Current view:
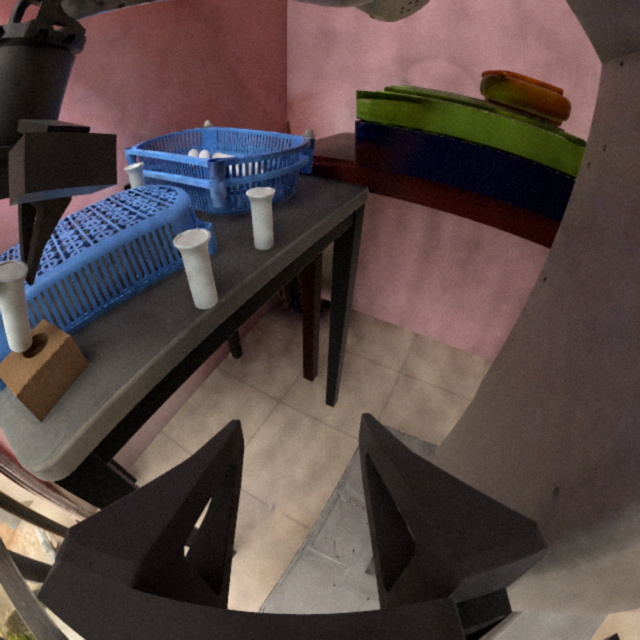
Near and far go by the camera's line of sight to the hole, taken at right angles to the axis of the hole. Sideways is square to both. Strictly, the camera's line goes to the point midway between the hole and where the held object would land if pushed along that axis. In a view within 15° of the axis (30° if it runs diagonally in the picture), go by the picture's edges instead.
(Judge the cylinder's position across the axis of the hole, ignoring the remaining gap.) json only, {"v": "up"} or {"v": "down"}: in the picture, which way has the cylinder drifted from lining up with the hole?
{"v": "down"}
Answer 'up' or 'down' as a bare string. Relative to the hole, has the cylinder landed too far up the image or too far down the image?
down
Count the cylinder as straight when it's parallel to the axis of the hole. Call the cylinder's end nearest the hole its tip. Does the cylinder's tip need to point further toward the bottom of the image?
No
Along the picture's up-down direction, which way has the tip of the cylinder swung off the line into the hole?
Downward
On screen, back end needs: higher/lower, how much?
Lower, 19°
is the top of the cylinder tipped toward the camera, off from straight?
yes
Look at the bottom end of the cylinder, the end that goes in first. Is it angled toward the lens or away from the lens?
away
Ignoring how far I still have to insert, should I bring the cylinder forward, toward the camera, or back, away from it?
I should bring it forward.
